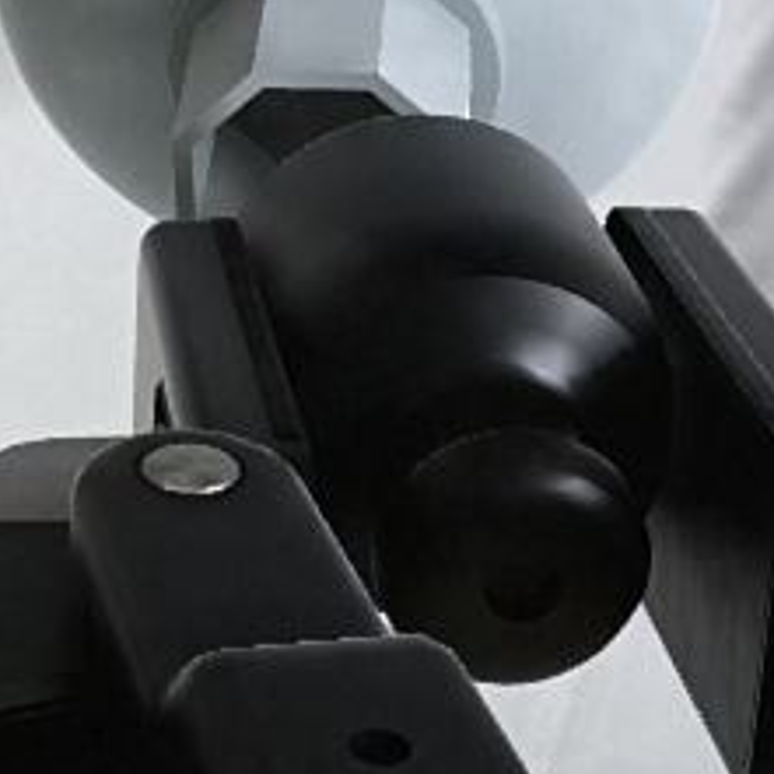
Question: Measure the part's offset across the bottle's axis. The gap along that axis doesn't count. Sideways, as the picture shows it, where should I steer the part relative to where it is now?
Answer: Further left
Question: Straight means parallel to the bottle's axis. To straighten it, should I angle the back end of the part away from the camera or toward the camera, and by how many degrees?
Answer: Away from the camera, 11.1 degrees
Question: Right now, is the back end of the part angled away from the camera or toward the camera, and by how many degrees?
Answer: Toward the camera, 11.1 degrees
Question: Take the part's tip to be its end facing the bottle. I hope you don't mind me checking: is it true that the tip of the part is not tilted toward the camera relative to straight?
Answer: Yes
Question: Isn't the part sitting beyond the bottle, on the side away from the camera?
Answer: Yes
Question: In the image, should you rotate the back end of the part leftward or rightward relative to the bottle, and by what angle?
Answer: Leftward, 11.6°
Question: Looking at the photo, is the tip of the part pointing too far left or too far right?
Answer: It's pointing too far left.
